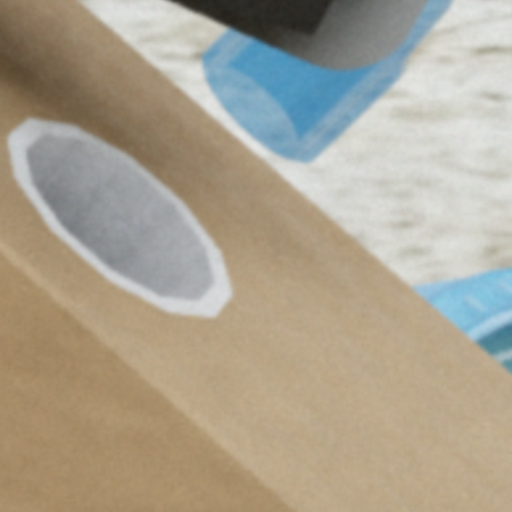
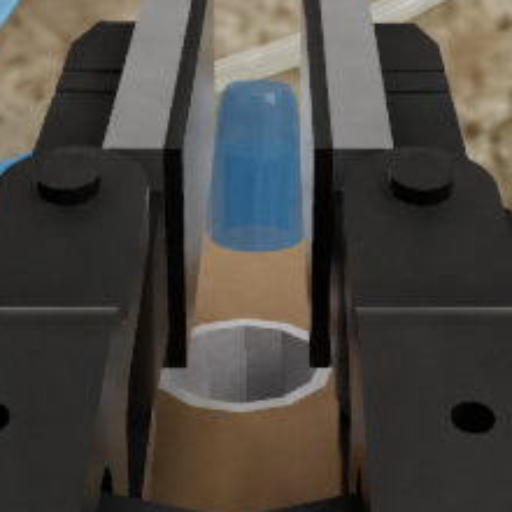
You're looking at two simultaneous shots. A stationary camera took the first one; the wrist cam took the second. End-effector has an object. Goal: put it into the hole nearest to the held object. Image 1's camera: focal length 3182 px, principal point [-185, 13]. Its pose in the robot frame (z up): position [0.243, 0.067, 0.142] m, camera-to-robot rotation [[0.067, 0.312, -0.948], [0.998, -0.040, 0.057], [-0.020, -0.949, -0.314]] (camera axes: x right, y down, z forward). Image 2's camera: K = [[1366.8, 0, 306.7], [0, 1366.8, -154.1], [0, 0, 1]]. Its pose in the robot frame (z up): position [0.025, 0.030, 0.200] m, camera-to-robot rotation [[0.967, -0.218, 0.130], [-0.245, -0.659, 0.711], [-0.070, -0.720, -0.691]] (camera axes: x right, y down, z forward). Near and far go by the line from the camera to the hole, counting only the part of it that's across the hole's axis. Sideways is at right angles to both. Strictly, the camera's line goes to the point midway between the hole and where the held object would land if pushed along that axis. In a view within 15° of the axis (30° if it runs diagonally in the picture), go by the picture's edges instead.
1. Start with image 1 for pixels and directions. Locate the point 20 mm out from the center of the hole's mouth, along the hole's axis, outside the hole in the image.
[287, 22]
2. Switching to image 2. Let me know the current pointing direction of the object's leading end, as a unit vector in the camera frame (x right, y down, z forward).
[-0.01, 1.00, 0.05]
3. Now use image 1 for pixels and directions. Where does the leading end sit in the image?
[257, 107]
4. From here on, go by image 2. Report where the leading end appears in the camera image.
[256, 236]
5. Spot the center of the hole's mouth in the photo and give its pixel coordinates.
[243, 362]
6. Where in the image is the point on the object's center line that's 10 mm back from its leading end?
[257, 148]
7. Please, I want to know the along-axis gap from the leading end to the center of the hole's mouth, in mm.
13.9
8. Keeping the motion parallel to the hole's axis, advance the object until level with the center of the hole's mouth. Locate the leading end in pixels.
[257, 352]
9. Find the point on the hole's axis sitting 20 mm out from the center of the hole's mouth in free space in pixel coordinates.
[241, 191]
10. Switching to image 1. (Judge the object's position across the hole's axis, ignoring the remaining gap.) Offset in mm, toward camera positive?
1.0 mm
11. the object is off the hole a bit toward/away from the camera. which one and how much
toward, 1.0 mm
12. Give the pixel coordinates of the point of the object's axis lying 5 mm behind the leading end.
[304, 61]
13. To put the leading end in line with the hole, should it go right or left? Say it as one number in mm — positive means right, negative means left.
-2.4
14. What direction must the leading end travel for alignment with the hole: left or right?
left
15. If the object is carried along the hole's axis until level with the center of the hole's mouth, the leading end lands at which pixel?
[141, 241]
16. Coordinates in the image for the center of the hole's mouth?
[120, 216]
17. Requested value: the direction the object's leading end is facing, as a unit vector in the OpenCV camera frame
[-0.61, 0.67, 0.41]
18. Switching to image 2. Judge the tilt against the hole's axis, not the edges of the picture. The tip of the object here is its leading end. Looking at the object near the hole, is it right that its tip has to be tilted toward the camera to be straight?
No
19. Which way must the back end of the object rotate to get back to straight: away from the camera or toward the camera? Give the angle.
Toward the camera, 4.2°
